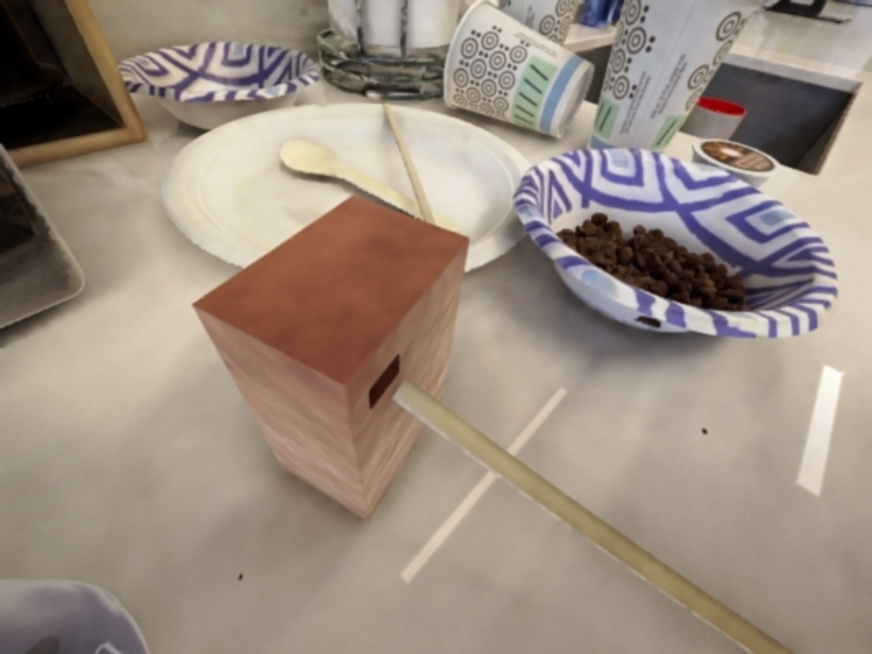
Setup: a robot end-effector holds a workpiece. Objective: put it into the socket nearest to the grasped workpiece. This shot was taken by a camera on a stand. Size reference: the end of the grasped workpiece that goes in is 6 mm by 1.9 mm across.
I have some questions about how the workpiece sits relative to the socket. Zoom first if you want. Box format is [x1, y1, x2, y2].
[310, 320, 490, 500]
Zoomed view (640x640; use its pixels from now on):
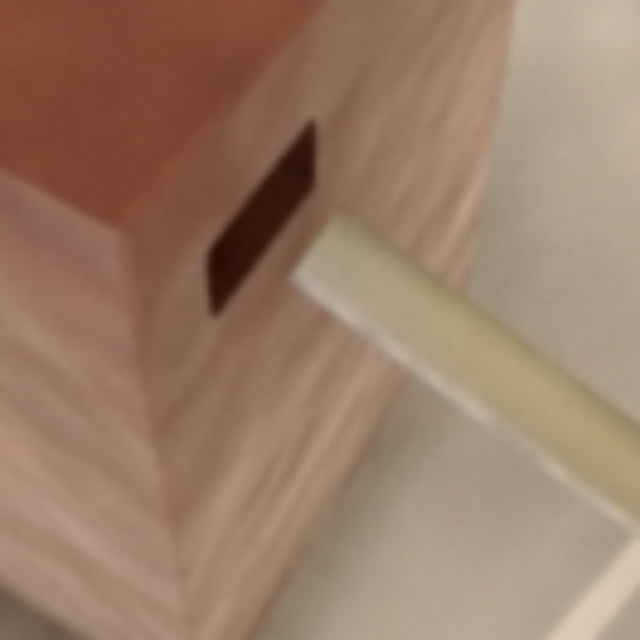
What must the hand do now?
Swing the workpiece's back end 6.5° toward the top of the picture and 19.3° to the near side, pivoting on its leading end. Twist it 5.9° clockwise, as seen from its back end. Then push it straight in.
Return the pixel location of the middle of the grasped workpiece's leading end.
(312, 240)
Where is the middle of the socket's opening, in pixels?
(264, 217)
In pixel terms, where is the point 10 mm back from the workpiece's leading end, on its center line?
(451, 333)
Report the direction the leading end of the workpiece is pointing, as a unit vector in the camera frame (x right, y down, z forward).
[-0.83, -0.56, -0.04]
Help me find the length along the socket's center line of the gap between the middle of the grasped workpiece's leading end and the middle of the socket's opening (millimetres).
3.2
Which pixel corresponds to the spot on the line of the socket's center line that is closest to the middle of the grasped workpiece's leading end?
(309, 240)
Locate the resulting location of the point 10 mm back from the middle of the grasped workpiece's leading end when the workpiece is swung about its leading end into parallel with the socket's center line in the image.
(461, 316)
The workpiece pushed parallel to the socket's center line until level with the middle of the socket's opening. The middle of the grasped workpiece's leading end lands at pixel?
(267, 218)
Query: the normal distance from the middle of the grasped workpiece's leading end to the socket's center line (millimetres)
0.6
